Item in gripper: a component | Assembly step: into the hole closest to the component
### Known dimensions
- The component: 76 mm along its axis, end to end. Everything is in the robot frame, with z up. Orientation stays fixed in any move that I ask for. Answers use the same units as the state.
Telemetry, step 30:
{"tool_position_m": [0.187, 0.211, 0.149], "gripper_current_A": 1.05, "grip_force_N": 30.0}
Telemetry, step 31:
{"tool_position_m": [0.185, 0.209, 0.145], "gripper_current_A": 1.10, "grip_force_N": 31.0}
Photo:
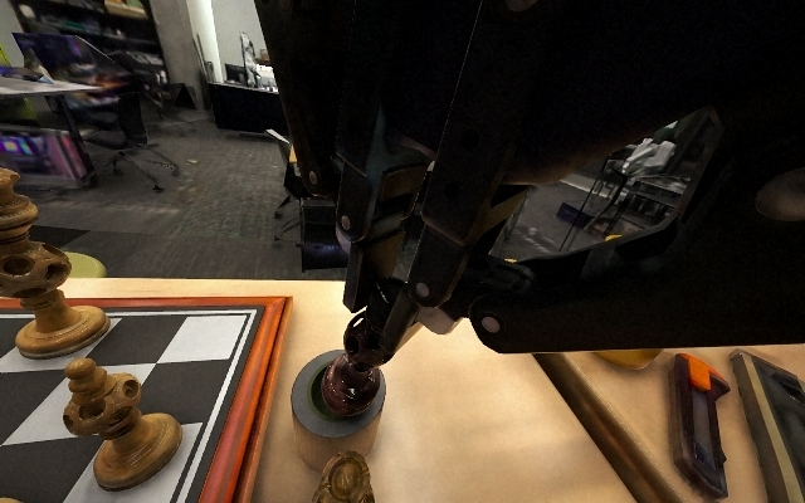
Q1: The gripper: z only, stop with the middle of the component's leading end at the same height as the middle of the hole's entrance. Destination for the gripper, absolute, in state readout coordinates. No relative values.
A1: [0.185, 0.209, 0.139]

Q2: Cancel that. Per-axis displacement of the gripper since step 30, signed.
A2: [-0.002, -0.002, -0.004]
